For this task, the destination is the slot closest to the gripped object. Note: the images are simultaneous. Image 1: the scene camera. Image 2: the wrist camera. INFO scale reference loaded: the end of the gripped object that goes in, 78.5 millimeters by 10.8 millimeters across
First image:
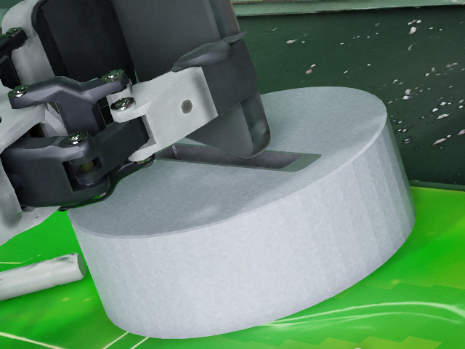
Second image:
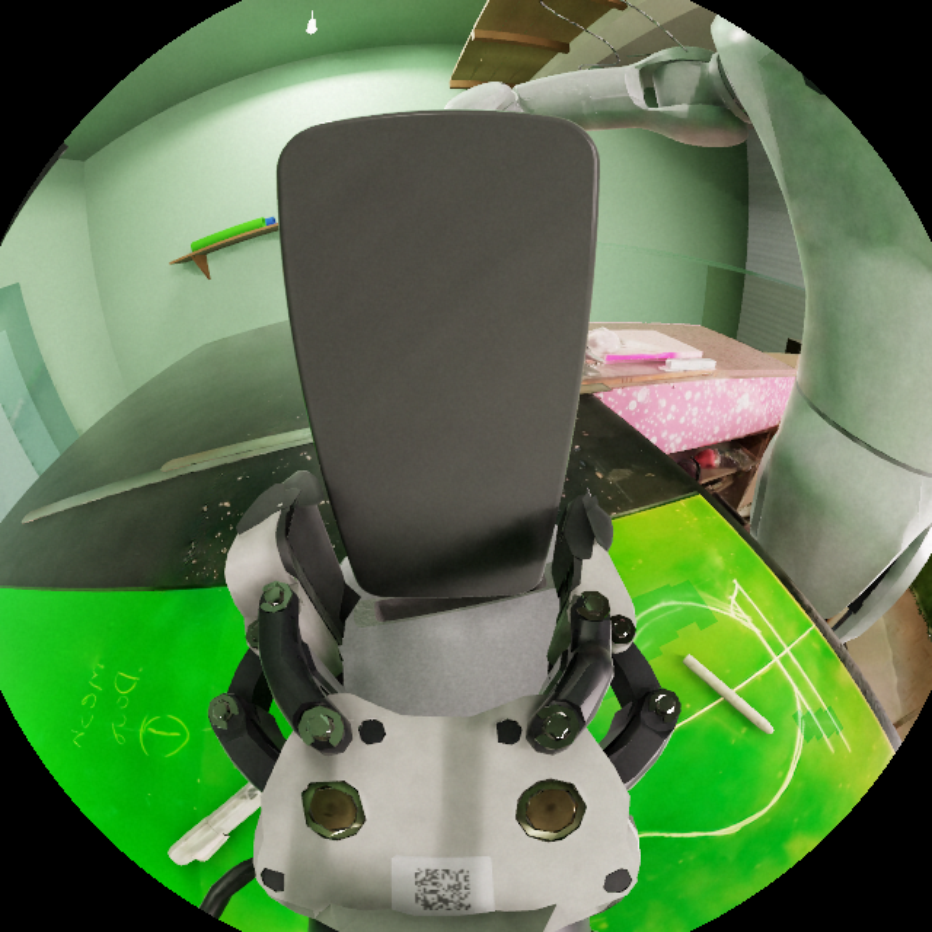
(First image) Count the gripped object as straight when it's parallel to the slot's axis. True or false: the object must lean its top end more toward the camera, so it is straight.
False
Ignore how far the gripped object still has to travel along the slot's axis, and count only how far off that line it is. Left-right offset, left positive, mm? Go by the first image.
2 mm
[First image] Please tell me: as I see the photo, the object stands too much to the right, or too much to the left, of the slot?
Too much to the left
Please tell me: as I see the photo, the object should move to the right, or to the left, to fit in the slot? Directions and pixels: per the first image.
To the right
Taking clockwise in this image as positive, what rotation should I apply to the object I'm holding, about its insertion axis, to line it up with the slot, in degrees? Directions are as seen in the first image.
-10°
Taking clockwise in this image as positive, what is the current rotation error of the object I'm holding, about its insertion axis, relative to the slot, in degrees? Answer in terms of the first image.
+10°
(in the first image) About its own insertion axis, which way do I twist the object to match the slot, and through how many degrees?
Counterclockwise, through 10 degrees.
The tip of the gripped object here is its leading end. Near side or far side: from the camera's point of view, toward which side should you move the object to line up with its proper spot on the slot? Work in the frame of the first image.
Near side
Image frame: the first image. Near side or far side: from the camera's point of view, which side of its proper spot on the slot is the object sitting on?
Far side
